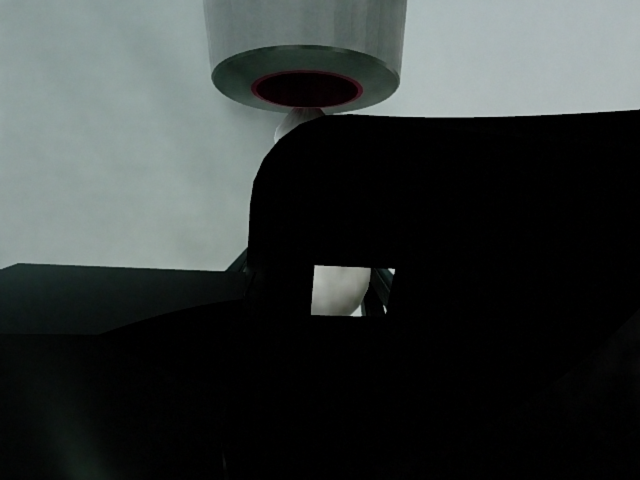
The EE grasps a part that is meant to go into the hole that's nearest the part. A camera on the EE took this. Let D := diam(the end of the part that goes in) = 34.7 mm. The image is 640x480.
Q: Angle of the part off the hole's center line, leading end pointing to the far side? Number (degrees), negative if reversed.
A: -14.1

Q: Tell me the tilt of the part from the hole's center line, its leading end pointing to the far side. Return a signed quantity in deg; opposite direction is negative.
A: -14.1

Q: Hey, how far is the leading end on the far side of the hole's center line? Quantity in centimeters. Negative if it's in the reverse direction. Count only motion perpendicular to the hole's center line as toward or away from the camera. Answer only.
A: 0.38

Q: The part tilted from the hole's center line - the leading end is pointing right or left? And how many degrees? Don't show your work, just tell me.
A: 0.1° left

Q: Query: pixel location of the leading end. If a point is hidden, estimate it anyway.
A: [306, 107]

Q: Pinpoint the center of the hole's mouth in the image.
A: [307, 93]

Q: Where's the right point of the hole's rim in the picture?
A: [357, 94]

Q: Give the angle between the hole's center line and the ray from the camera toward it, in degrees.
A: 73.8

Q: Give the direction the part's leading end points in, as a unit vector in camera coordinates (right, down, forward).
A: [0.01, -0.86, -0.51]

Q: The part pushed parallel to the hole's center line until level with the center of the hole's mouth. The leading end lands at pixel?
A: [306, 97]

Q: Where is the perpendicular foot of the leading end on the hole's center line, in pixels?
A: [307, 105]

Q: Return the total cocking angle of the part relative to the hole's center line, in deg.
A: 14.1
